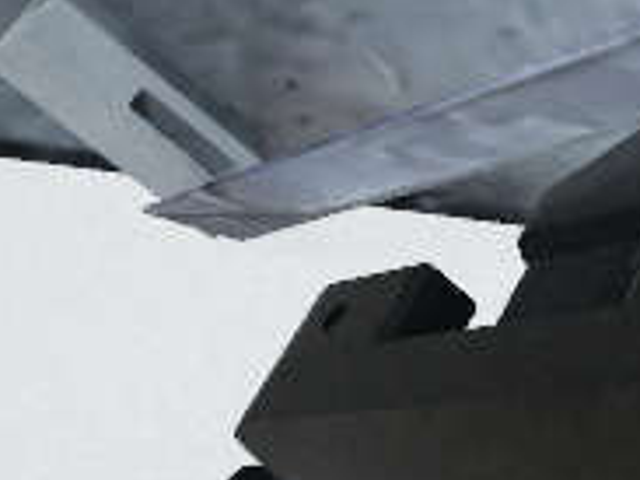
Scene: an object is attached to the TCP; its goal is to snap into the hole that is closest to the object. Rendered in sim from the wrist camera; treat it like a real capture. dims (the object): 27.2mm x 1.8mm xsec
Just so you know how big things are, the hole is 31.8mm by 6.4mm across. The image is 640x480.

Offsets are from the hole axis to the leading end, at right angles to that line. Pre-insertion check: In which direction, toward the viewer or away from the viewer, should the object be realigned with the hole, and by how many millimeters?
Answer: Away from the viewer, 7 mm

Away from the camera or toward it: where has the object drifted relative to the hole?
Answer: Toward it

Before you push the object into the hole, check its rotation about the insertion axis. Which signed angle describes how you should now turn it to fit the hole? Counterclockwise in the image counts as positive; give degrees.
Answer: -22°

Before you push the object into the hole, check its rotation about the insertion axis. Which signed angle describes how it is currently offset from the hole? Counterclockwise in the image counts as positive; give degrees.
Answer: +22°

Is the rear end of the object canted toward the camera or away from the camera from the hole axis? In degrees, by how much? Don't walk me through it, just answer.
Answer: away, 1 degree
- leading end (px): (193, 224)
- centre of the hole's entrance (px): (185, 136)
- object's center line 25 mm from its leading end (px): (239, 209)
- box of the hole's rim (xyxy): [127, 86, 240, 185]
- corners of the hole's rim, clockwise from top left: (142, 86), (240, 165), (226, 185), (127, 105)
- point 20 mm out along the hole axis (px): (219, 121)
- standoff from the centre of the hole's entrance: 2 mm
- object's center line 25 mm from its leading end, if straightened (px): (237, 209)
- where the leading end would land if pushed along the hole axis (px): (190, 225)
